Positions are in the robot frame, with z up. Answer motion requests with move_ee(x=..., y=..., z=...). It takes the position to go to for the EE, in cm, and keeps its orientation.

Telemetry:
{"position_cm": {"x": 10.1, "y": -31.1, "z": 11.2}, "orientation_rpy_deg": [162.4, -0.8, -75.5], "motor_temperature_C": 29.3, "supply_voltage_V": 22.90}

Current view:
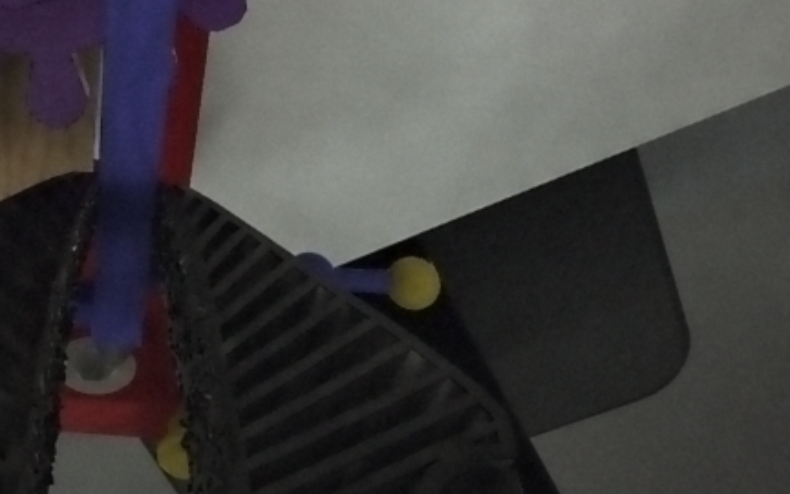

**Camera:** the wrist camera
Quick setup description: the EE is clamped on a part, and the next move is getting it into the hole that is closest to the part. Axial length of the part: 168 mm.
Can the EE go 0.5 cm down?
move_ee(x=10.1, y=-31.1, z=10.7)
